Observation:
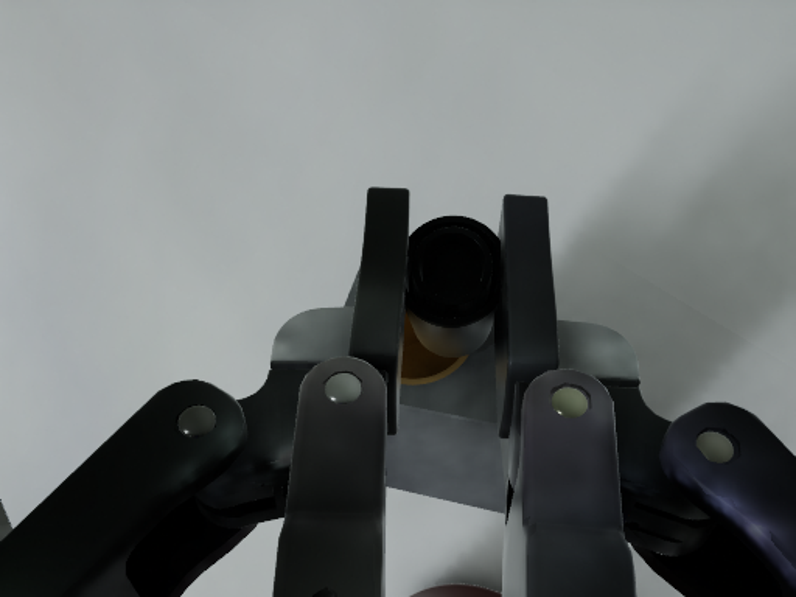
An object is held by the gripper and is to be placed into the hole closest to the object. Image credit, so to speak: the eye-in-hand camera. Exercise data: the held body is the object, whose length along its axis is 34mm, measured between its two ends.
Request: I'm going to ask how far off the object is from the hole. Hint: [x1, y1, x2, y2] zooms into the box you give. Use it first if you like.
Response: [320, 130, 700, 510]
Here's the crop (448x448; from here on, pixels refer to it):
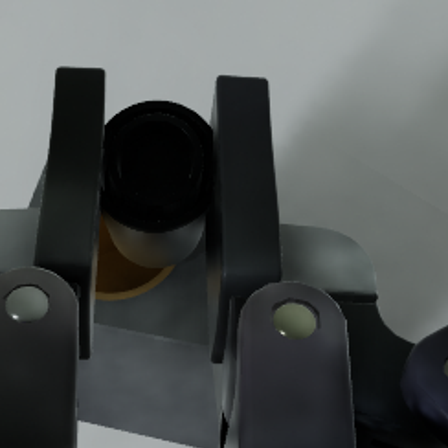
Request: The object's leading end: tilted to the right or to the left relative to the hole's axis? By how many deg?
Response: 2° left
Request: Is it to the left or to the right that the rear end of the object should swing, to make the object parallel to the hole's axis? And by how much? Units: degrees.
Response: 2° left
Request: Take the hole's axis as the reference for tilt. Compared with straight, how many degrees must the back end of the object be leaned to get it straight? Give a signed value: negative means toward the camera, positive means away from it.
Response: +20°
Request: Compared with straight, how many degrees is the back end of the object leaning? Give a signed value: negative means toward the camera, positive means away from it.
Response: -20°
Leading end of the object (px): [156, 221]
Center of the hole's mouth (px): [115, 238]
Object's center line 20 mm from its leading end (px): [156, 187]
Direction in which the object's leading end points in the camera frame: [0.06, 0.29, 0.96]
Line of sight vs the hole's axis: 35°
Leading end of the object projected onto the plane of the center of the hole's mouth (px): [157, 232]
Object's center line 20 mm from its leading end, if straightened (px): [144, 148]
